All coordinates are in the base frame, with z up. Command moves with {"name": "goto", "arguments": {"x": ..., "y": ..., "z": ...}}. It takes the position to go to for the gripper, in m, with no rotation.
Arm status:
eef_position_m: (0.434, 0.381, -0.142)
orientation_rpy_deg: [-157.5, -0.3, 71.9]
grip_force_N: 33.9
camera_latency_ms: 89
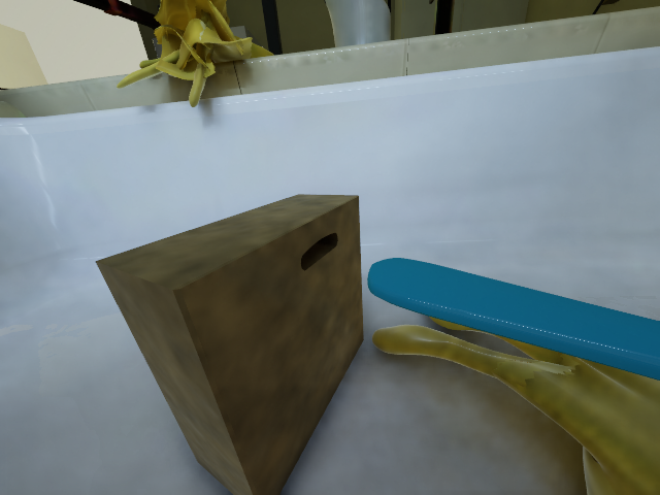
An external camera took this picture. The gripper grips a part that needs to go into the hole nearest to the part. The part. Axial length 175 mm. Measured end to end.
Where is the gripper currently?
(0.434, 0.381, -0.142)
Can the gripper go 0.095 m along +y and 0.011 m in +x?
{"name": "goto", "arguments": {"x": 0.445, "y": 0.476, "z": -0.142}}
